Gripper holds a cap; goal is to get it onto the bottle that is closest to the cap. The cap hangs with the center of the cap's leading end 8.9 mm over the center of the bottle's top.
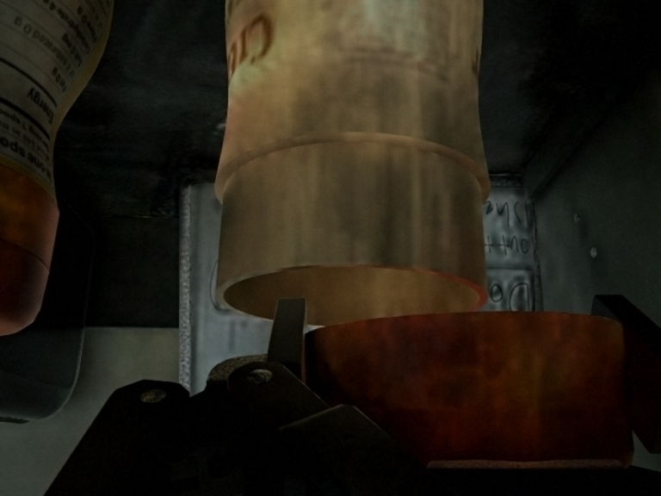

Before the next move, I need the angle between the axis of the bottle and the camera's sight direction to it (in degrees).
76.6
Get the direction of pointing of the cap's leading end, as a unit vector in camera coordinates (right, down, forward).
[-0.01, -0.97, 0.26]
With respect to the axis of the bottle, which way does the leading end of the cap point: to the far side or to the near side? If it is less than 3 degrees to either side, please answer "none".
near side
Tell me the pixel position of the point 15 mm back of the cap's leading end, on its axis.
(458, 397)
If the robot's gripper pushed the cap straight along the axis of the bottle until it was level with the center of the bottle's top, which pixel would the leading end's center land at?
(452, 300)
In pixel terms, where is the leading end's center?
(454, 335)
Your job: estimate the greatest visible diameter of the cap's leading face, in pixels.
320
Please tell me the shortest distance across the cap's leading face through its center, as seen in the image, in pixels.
39
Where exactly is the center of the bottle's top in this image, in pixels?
(350, 303)
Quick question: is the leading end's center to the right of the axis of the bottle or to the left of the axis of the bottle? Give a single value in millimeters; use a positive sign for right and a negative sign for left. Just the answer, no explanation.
+26
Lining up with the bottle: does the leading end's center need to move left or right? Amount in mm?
26 mm left
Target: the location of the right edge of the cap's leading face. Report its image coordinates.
(613, 331)
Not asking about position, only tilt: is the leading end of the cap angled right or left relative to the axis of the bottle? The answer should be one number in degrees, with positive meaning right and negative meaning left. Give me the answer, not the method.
-1.3
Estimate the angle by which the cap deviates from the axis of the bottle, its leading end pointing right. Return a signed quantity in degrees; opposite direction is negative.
-1.3
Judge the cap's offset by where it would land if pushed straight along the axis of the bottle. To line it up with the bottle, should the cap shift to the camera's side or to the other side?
the other side
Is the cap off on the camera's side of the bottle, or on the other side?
the camera's side
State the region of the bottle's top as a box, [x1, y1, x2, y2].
[215, 264, 488, 328]
